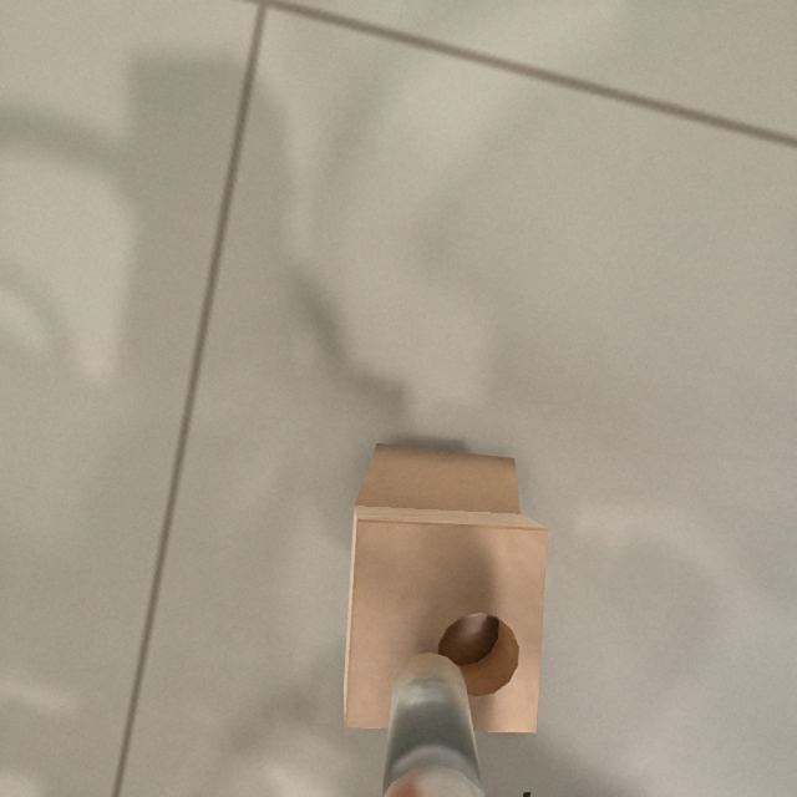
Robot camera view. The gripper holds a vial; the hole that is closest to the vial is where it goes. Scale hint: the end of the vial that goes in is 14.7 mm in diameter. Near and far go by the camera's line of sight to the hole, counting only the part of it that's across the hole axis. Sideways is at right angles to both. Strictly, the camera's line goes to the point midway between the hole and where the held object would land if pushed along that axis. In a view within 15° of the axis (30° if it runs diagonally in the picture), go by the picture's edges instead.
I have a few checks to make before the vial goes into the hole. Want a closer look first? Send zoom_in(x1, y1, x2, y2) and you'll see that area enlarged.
zoom_in(240, 497, 540, 797)
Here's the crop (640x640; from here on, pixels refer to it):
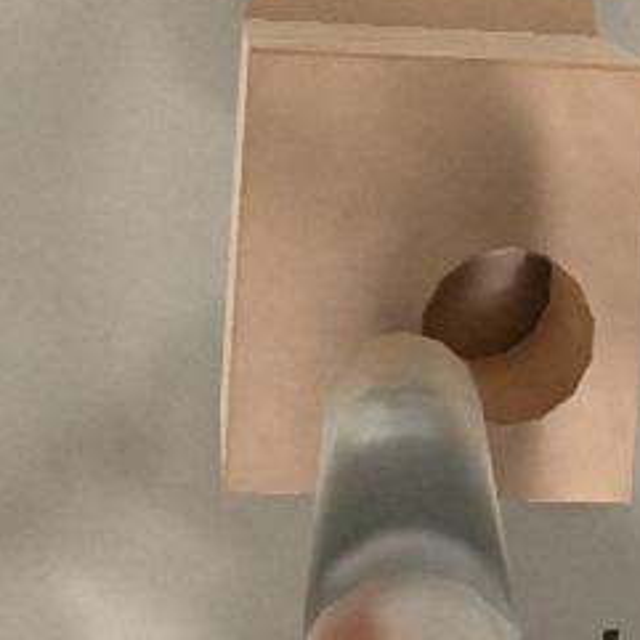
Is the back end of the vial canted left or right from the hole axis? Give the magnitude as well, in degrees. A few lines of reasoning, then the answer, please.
Leading end at [402, 407]
30 mm back along its center line: [406, 537]
If it were straight, that would be at [446, 537]
The difference has a component of 35.8 px left
At about 13.2 px/mm, that's 35.8 / 13.2 = 2.7 mm
Its back end leans asin(2.7 / 30) = 5° that way, so its leading end points right
Answer: 5° left
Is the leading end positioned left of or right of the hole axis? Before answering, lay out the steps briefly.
Leading end at [402, 407], hole at [507, 336]
Gap along the axis ≈ 13.7 mm
Pushed straight in, it lands at [386, 362]
Its miss has a component of 120.6 px left
Scale that way ≈ 9.86 px/mm
Offset = 120.6 / 9.86 = 12.2 mm
Answer: Left
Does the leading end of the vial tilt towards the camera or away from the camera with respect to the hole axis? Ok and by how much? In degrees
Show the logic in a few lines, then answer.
Leading end at [402, 407]
30 mm back along its center line: [406, 537]
If it were straight, that would be at [446, 537]
The difference has a component of 17.3 px towards the camera
At about 13.03 px/mm, that's 17.3 / 13.03 = 1.3 mm
Its back end leans asin(1.3 / 30) = 2° that way, so its leading end points away from the camera
Answer: 2° away
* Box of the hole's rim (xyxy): [421, 247, 593, 426]
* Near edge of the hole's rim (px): [470, 256]
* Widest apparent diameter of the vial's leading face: 158 px
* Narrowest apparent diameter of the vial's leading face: 152 px
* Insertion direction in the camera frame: [-0.08, 0.02, 1.00]
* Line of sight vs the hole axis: 19°
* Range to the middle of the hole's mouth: 18.7 cm
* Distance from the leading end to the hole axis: 12.6 mm
